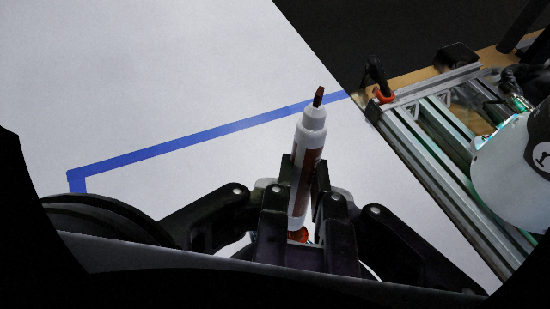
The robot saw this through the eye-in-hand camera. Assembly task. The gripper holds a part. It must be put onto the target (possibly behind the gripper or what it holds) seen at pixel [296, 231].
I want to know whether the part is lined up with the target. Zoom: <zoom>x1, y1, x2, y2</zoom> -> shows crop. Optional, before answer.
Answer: <zoom>240, 160, 340, 260</zoom>
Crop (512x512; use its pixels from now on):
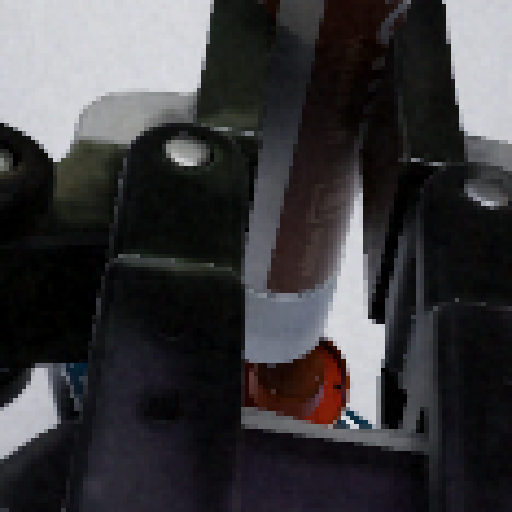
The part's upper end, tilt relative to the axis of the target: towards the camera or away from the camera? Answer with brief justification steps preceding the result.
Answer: Leading end at x=265, y=311
50 mm back along its center line: x=314, y=82
If it were straight, that would be at x=298, y=145
The difference has a component of 68.8 px away from the camera
At about 7.04 px/mm, that's 68.8 / 7.04 = 9.8 mm
Its upper end leans asin(9.8 / 50) = 11° that way, so its leading end points towards the camera
Answer: Away
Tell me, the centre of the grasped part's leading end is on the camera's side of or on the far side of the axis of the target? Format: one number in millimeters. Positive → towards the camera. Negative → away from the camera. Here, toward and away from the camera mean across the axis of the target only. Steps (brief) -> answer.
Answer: Leading end at x=265, y=311, target at x=291, y=366
Gap along the axis ≈ 4.0 mm
Pushed straight on, it lands at x=263, y=321
Its miss has a component of 36.5 px away from the camera
Scale that way ≈ 6.41 px/mm
Offset = 36.5 / 6.41 = 5.7 mm
Answer: -5.7
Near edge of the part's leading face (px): x=253, y=363
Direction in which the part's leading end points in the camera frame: [-0.08, 0.72, 0.69]
